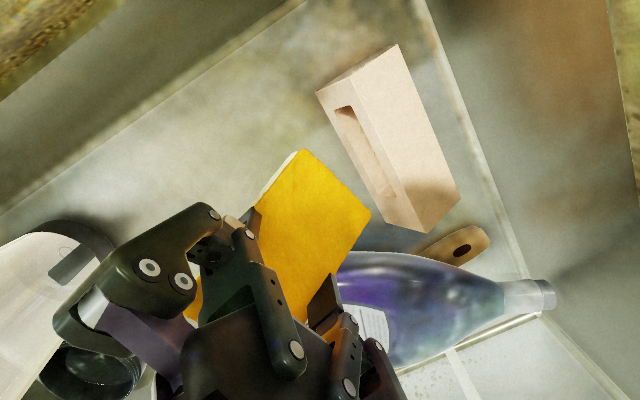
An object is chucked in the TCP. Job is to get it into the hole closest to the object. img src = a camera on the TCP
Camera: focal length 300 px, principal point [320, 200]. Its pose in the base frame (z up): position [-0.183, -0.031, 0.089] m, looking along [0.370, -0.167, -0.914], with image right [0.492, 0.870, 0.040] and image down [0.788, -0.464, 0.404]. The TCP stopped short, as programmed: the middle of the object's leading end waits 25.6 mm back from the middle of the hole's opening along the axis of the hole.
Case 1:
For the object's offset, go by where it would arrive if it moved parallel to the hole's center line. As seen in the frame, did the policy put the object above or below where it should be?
Below

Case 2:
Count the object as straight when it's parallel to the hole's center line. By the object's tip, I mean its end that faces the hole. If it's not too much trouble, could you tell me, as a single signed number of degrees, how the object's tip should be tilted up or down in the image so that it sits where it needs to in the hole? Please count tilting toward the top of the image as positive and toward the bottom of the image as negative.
-14.2°

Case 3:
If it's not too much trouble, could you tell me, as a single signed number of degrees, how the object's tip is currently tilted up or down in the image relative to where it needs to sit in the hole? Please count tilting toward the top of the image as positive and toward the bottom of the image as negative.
+14.2°

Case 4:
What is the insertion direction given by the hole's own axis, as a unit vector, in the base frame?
[0.00, 0.87, -0.50]

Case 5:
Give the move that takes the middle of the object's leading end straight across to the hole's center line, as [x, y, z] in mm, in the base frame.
[-5.3, 4.9, 8.6]

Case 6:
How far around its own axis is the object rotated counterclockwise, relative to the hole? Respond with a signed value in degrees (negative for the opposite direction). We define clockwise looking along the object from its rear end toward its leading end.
4.5

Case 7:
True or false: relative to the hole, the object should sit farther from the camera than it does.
False

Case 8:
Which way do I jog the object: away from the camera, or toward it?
toward

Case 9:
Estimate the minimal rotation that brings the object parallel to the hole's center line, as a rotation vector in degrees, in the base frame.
[7, -6, -11]

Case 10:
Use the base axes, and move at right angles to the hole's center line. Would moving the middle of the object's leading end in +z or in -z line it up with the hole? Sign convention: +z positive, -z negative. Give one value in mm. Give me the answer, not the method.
8.6

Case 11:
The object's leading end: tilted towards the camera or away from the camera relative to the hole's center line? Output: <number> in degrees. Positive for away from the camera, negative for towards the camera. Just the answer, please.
2.2

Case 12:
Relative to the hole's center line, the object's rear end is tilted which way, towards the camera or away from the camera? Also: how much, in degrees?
Towards, 2.2°
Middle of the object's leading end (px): [335, 182]
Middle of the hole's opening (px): [365, 154]
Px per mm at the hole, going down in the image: 1.5
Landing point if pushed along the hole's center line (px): [360, 161]
